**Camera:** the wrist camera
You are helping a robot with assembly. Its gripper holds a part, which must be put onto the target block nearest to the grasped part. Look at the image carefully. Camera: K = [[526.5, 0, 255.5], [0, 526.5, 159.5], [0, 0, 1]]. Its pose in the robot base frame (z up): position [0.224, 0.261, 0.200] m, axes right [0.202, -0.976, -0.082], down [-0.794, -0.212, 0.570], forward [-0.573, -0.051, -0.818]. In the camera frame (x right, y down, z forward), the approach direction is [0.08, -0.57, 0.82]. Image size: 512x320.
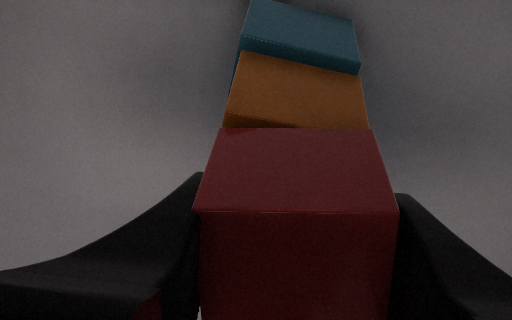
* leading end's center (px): (293, 193)
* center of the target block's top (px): (281, 184)
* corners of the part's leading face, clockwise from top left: (218, 126), (373, 127), (362, 255), (225, 251)
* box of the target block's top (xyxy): [202, 108, 373, 248]
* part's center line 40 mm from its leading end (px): (292, 291)
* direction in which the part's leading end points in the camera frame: [0.07, -0.45, 0.89]
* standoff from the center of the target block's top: 0.5 cm
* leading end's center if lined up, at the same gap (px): (281, 194)
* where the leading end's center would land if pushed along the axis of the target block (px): (294, 183)

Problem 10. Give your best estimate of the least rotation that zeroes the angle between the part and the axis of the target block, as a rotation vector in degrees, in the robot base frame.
[1, -8, 0]

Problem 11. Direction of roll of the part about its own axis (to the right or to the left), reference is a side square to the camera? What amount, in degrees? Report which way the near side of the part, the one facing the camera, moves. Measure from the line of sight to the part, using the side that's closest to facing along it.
0°

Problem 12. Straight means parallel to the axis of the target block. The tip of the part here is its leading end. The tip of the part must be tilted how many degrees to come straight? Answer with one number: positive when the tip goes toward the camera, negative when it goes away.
+8°

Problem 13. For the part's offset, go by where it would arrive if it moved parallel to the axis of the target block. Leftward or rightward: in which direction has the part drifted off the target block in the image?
Rightward

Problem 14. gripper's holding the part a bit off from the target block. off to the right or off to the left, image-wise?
to the right

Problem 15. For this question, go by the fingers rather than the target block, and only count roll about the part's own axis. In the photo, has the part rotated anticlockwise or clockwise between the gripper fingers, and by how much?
It has rotated 6° anticlockwise between the fingers.

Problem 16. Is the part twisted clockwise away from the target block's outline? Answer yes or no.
No

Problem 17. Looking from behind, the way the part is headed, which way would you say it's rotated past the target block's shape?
Counterclockwise.

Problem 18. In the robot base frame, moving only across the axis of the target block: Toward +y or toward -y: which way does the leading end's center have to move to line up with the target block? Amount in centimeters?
+y, 0.3 cm

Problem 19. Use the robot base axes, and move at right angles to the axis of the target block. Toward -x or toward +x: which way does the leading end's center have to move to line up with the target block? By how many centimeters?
-x, 0.1 cm
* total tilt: 8°
